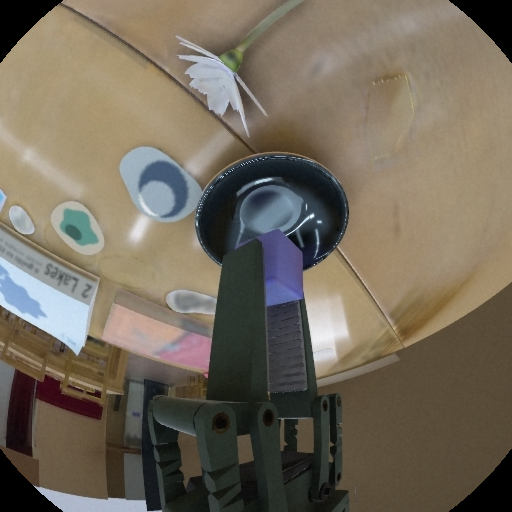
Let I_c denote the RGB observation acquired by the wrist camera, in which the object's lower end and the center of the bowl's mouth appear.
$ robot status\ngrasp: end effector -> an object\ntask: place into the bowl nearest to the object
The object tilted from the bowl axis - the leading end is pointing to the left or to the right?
right

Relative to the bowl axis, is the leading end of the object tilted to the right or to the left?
right

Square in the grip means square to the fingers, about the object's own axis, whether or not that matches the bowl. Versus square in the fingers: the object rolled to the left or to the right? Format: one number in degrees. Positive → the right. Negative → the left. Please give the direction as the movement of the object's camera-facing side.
+1

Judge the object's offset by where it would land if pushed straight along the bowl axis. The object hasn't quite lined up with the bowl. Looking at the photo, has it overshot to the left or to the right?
It has overshot to the left.

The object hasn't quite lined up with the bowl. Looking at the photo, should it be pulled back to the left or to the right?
It should be pulled back to the right.

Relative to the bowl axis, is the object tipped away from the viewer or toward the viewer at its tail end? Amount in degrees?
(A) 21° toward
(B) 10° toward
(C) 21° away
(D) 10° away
D

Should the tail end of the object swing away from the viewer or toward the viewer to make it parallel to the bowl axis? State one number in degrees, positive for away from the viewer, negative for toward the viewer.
-10

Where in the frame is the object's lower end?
[270, 248]

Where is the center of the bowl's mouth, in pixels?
[274, 231]

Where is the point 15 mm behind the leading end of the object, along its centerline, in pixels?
[268, 271]

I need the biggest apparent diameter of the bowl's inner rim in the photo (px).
146

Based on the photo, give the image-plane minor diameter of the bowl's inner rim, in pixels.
116

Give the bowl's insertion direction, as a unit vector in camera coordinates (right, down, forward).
[-0.06, -0.73, 0.68]

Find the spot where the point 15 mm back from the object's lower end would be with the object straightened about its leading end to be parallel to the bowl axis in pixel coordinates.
[272, 268]

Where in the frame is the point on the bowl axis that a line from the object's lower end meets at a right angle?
[277, 246]

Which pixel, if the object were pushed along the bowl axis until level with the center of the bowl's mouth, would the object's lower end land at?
[267, 232]

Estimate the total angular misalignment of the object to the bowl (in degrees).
14
